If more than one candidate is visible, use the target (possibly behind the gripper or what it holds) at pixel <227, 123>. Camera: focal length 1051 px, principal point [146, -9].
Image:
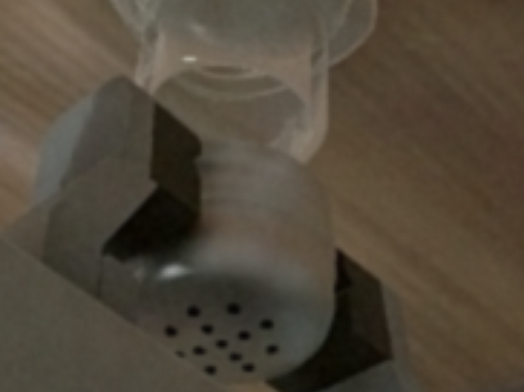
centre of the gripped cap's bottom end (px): [223, 216]
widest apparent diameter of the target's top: 197 px
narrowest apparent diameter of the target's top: 130 px
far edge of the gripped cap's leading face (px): [218, 284]
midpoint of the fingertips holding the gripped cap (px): [229, 200]
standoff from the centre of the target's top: 9 mm
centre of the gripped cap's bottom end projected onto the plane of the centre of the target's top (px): [226, 168]
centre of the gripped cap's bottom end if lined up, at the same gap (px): [223, 170]
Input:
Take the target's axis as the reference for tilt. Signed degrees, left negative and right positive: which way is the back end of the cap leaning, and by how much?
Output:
+3°
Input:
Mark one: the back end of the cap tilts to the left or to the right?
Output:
right
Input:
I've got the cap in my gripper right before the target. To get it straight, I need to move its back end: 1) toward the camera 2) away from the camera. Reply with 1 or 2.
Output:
2
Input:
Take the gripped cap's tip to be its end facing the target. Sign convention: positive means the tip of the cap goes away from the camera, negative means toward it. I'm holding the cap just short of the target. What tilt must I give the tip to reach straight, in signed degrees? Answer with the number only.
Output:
-6
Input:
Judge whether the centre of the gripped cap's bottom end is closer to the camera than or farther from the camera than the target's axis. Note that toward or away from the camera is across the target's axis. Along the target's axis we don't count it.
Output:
farther
